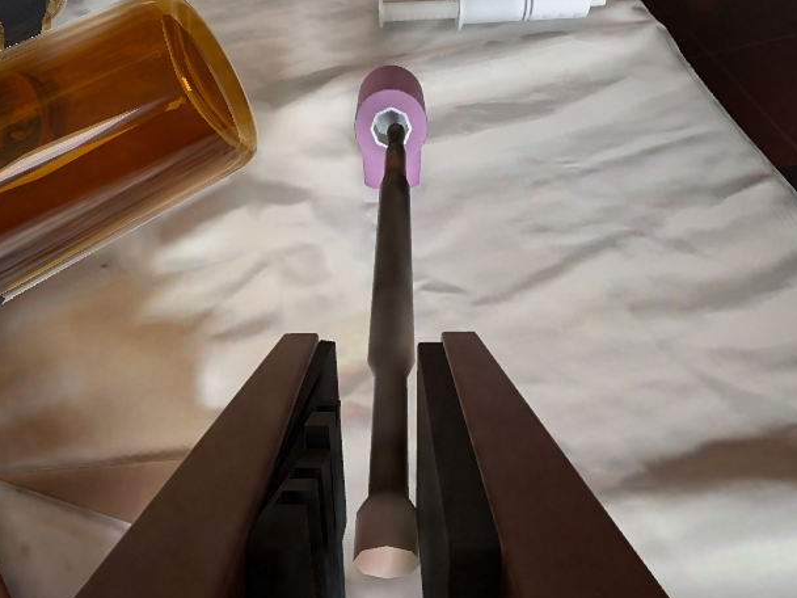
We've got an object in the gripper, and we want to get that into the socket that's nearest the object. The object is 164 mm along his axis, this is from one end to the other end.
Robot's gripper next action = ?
It's lined up and straight, so push it straight in.

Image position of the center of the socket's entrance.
[391, 129]

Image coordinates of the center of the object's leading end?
[395, 131]

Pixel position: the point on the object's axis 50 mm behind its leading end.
[394, 190]

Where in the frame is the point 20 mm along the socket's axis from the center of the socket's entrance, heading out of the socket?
[391, 150]

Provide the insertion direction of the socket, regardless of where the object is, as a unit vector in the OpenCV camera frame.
[-0.01, -0.68, 0.73]

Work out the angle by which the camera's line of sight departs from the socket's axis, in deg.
19.5°

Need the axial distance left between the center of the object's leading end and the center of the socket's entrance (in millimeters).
2.6 mm

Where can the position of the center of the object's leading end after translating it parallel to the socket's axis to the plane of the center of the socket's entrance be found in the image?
[395, 129]
